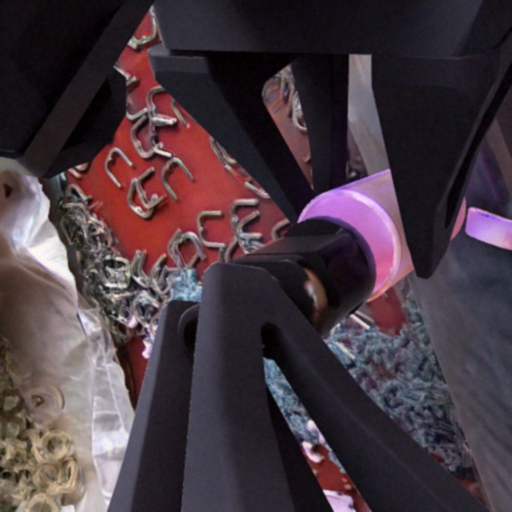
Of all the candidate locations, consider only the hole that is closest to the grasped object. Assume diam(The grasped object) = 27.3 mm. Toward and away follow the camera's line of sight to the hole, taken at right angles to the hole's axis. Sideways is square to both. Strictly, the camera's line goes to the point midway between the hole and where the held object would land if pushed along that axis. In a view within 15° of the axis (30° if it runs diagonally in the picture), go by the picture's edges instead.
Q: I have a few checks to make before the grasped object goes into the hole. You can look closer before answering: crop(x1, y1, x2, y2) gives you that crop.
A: crop(240, 170, 440, 370)
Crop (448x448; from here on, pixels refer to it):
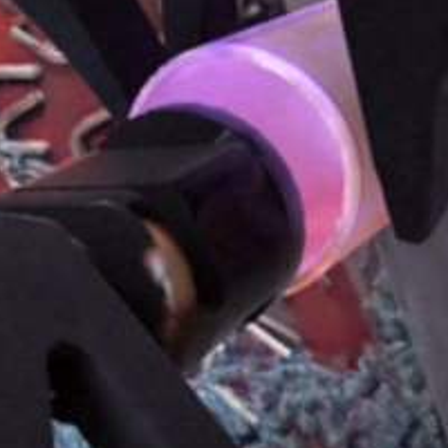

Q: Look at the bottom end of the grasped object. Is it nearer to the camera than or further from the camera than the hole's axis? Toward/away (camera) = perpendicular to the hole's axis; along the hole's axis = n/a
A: Further

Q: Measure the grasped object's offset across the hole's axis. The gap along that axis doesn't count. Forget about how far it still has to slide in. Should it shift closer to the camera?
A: Yes

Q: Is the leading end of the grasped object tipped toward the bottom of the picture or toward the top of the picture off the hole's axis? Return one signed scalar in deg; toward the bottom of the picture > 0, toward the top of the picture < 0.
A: -1

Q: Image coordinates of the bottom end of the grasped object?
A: (199, 213)

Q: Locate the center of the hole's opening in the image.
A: (231, 175)

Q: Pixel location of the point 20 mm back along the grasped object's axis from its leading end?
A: (113, 267)

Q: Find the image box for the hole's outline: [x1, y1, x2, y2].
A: [130, 60, 342, 287]

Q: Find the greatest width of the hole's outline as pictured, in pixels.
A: 236 px

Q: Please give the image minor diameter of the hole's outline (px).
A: 202 px

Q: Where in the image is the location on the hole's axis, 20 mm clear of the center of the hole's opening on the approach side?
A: (145, 222)

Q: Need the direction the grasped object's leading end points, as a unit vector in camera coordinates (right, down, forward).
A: [0.56, -0.27, 0.79]

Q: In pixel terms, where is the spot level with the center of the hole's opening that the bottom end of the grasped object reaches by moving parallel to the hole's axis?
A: (214, 205)

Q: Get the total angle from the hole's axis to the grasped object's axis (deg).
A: 1 degree

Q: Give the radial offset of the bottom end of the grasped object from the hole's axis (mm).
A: 4.6 mm
